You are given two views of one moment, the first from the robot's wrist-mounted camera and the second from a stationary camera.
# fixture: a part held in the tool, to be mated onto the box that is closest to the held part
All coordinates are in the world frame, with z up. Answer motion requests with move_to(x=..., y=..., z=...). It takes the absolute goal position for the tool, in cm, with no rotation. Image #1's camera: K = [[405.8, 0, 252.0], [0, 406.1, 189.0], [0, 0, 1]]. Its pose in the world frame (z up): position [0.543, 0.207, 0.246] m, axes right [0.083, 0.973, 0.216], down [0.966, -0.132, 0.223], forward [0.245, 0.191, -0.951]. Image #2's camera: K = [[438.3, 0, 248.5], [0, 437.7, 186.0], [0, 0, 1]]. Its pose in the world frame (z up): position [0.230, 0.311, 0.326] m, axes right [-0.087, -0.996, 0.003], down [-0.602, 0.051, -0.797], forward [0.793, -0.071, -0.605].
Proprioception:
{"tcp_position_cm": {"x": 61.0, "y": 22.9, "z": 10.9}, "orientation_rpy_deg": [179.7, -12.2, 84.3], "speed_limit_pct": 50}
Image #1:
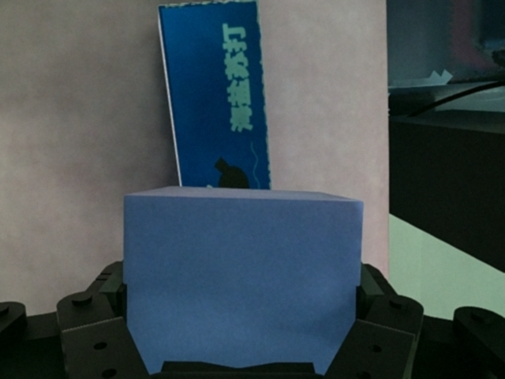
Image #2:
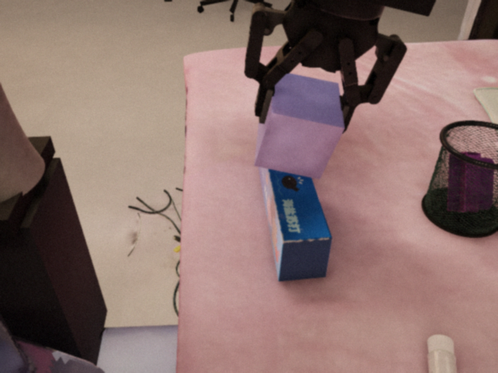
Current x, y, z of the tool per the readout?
{"x": 61.0, "y": 22.9, "z": 10.9}

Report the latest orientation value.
[179.7, -12.2, 84.3]

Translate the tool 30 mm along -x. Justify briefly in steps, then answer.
Now at {"x": 61.0, "y": 22.9, "z": 10.9}
Move by {"x": -3.0, "y": 0.0, "z": 0.0}
x: 61.0 - 3.0 = 58.0
y: 22.9 + 0.0 = 22.9
z: 10.9 + 0.0 = 10.9
Final answer: move_to(x=58.0, y=22.9, z=10.9)
